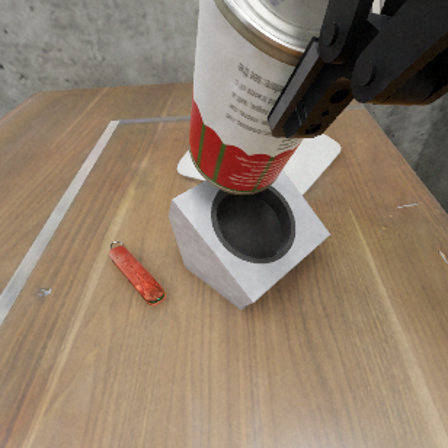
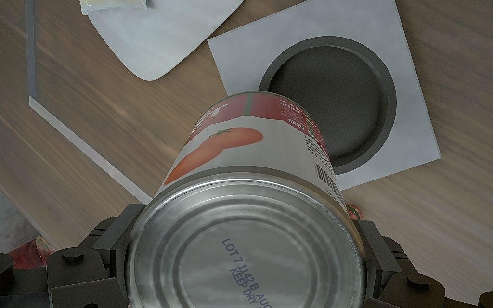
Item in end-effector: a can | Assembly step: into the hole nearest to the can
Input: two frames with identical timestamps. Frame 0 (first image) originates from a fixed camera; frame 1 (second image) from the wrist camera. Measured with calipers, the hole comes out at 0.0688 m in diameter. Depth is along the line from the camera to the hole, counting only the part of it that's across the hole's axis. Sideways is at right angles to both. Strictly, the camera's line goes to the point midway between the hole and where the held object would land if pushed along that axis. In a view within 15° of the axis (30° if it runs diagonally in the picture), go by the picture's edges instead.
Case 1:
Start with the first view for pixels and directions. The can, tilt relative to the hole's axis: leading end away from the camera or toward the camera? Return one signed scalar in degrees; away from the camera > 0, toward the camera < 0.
7
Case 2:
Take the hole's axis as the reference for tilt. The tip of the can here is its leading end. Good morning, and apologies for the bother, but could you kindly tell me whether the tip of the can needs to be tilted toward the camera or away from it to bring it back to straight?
Toward
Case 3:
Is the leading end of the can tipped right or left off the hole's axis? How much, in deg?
Right, 4 degrees
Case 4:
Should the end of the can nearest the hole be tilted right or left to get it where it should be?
left
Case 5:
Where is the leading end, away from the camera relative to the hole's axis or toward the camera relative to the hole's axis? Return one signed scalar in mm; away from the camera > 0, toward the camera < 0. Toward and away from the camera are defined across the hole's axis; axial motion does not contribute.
7.0
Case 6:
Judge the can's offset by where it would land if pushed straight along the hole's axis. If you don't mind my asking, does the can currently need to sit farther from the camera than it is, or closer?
closer
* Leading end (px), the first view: (237, 149)
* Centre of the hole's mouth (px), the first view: (255, 220)
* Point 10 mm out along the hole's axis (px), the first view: (260, 215)
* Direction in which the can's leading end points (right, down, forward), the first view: [-0.27, 0.13, 0.96]
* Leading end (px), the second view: (256, 158)
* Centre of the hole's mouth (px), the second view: (325, 108)
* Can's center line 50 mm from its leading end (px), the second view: (251, 204)
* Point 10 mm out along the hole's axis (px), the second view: (327, 110)
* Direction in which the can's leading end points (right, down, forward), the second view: [0.05, -0.34, 0.94]
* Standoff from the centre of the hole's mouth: 43.0 mm
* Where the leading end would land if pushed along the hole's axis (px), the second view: (260, 142)
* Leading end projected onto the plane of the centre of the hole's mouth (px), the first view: (220, 183)
